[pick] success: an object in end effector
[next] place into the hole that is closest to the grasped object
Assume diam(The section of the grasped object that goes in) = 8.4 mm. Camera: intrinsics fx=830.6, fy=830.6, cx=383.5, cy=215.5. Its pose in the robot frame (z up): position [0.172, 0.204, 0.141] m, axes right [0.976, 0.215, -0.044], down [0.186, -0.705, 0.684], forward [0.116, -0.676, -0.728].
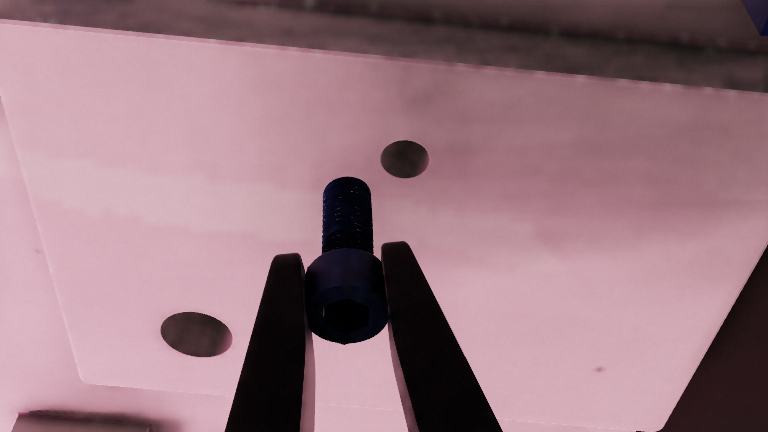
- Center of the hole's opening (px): (405,160)
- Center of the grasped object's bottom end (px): (346,193)
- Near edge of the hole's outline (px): (407,141)
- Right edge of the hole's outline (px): (429,161)
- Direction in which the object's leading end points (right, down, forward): [-0.04, -0.65, 0.76]
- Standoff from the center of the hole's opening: 14.9 mm
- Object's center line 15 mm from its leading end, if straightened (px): (339,255)

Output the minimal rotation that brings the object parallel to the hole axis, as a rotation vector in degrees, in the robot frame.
[4, -4, 0]
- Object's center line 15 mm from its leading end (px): (347,252)
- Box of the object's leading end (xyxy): [322, 173, 371, 211]

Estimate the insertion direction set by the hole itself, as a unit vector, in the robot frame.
[0.00, 0.00, -1.00]

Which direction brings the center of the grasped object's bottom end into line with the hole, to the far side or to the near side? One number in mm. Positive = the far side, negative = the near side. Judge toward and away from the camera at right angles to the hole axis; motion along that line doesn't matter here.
3.9

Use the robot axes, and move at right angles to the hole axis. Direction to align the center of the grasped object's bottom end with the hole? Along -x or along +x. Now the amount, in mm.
10.5 mm +x
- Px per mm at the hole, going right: 5.3

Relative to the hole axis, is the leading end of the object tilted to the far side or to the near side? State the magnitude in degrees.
3° to the far side
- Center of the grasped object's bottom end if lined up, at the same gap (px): (402,213)
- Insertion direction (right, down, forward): [0.04, -0.68, 0.73]
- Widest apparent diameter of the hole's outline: 48 px
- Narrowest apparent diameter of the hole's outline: 37 px
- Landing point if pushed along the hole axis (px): (353,139)
